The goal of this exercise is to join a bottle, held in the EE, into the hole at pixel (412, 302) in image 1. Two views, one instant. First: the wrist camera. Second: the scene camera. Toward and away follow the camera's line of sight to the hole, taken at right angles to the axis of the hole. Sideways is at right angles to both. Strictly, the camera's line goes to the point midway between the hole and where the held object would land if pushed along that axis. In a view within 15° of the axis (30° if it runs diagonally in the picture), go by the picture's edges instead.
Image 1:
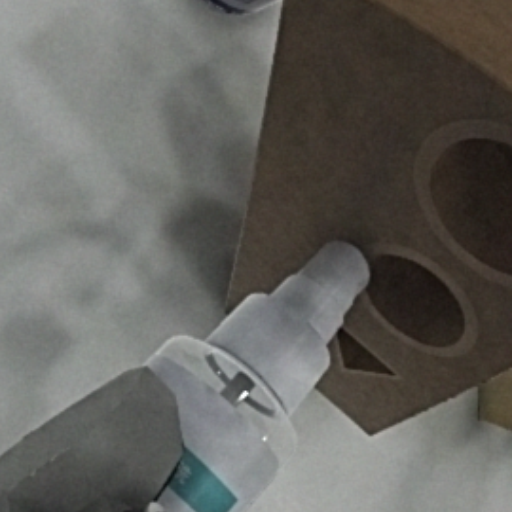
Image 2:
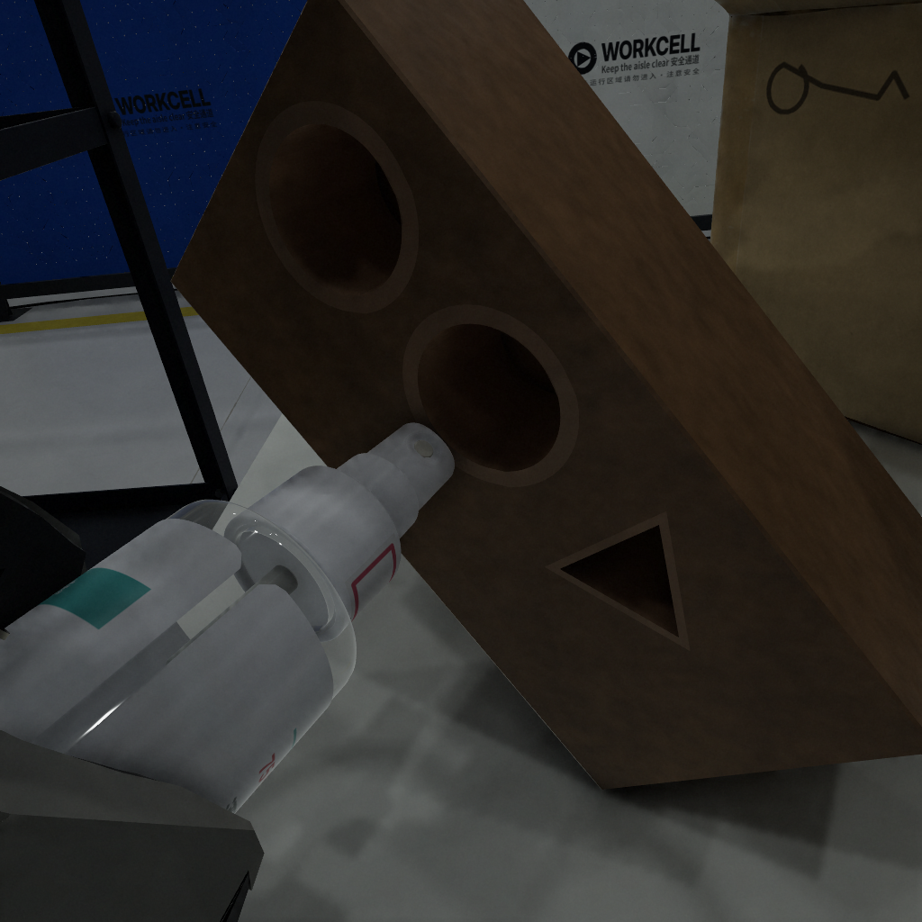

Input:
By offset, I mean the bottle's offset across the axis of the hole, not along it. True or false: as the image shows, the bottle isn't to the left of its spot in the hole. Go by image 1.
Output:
False
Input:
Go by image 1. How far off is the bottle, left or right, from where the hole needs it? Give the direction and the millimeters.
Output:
19.5 mm left
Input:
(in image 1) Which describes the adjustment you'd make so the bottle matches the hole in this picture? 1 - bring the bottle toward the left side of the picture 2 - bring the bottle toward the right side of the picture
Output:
2
